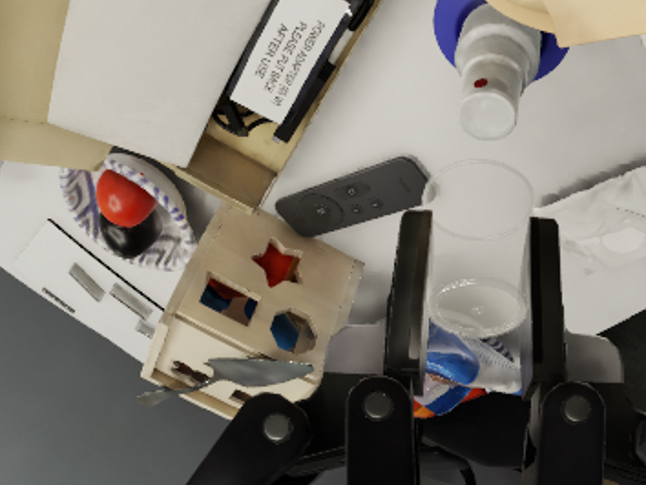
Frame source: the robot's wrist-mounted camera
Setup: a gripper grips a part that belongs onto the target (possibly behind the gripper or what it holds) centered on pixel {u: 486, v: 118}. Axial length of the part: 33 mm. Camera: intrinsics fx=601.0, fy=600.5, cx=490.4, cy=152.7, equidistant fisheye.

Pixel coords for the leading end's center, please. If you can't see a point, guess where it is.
[478, 200]
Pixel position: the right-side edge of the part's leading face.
[533, 206]
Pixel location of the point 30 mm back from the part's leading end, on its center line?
[477, 299]
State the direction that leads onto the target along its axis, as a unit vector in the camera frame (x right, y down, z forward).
[0.10, -0.65, 0.76]
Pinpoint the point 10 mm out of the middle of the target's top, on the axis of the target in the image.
[482, 140]
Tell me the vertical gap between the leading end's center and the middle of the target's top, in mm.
32.9 mm
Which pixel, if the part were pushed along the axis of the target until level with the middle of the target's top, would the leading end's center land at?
[492, 119]
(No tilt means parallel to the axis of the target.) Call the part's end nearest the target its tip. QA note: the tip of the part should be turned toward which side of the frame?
Right
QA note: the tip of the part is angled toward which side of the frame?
Left
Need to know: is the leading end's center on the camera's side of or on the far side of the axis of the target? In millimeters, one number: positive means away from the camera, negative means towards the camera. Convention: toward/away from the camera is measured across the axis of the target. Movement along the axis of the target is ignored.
+0.2
